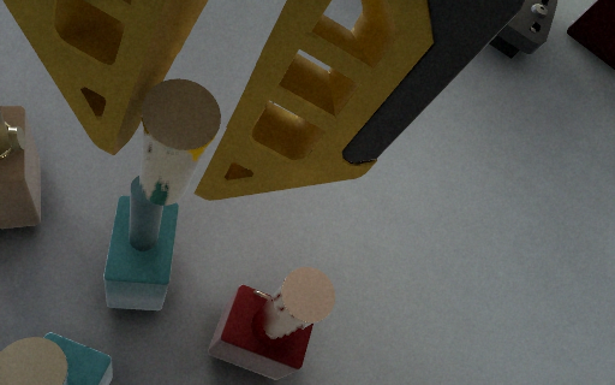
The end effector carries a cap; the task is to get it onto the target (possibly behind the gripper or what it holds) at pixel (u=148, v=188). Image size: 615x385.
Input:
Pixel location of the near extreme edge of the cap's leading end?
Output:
[160, 205]
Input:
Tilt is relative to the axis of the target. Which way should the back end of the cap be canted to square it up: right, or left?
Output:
It should be canted left.
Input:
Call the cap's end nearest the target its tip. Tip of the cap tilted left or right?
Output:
Left
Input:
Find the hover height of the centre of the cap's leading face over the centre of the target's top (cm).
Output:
0.3 cm
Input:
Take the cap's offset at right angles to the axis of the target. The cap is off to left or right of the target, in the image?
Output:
Right
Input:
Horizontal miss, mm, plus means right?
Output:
4 mm
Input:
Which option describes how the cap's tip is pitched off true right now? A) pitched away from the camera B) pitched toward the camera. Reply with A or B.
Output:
A
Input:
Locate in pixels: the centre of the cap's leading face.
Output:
[163, 183]
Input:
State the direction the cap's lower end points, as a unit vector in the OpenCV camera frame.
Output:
[-0.35, 0.28, 0.90]
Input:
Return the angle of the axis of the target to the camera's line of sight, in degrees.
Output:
27°
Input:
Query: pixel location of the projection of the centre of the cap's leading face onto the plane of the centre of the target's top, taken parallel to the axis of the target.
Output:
[162, 188]
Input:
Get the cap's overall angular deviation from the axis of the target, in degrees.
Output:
10°
